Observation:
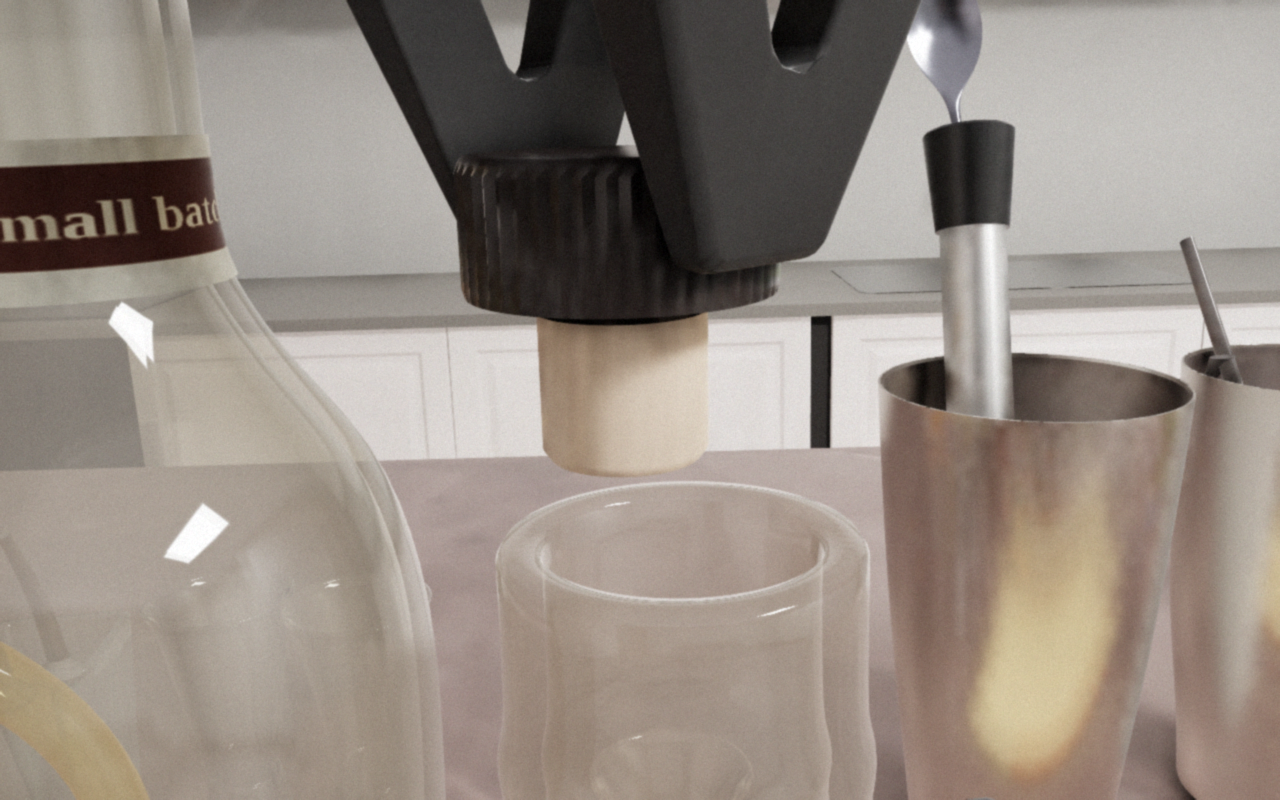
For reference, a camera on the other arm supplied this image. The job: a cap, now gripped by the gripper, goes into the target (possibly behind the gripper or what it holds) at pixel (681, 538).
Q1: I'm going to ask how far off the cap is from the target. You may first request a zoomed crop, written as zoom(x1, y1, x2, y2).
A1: zoom(320, 0, 1110, 790)
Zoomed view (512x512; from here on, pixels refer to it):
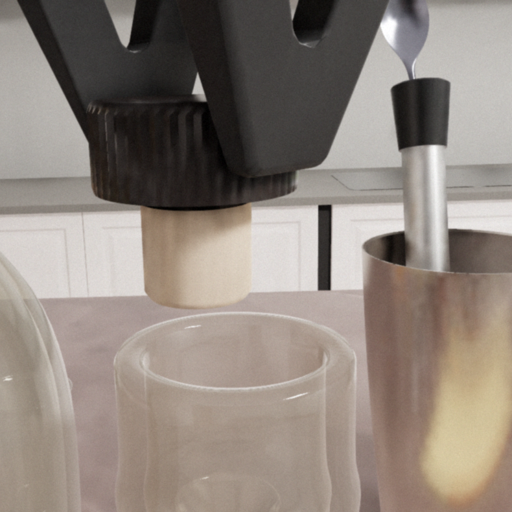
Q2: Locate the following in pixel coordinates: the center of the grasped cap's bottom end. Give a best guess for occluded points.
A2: (198, 293)
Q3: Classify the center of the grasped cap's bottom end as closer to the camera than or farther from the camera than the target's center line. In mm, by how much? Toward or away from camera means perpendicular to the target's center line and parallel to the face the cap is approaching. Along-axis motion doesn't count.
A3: farther, 13.9 mm
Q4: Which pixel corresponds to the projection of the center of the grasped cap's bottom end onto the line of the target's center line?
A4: (233, 325)
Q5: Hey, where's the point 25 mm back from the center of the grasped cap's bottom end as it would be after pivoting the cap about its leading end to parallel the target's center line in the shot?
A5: (192, 115)
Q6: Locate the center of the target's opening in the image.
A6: (234, 348)
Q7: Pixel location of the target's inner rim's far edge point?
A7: (231, 318)
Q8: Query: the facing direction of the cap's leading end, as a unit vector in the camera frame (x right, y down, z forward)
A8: [0.02, 0.97, 0.26]
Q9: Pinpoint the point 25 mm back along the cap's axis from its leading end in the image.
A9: (193, 115)
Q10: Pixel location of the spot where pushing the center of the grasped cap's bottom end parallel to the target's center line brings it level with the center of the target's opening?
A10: (199, 314)
